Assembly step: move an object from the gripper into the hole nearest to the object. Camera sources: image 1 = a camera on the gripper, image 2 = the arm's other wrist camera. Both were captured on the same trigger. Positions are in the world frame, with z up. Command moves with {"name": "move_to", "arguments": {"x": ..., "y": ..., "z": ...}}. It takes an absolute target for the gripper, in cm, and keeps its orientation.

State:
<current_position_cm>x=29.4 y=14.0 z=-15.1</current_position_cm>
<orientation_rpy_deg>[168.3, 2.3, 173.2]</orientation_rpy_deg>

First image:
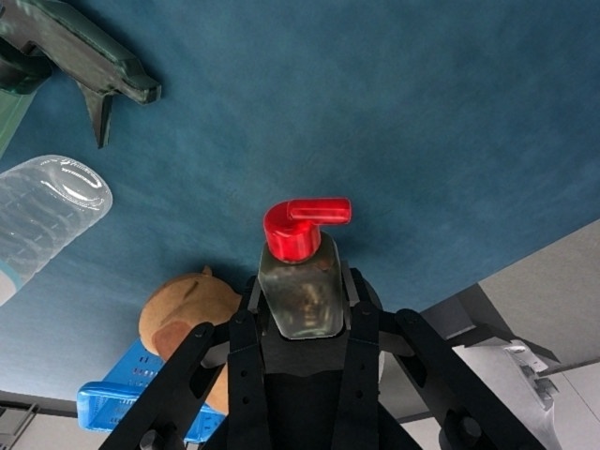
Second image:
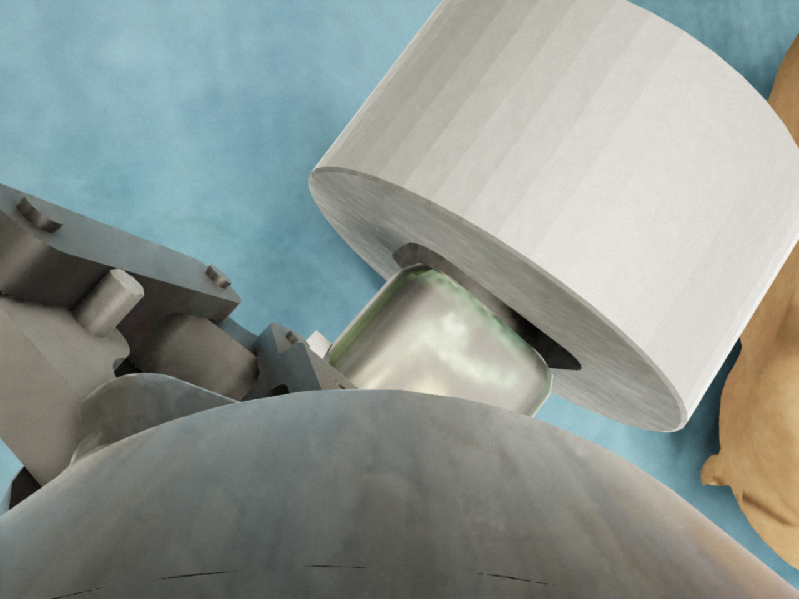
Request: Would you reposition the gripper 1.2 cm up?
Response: {"name": "move_to", "arguments": {"x": 29.4, "y": 14.0, "z": -13.9}}
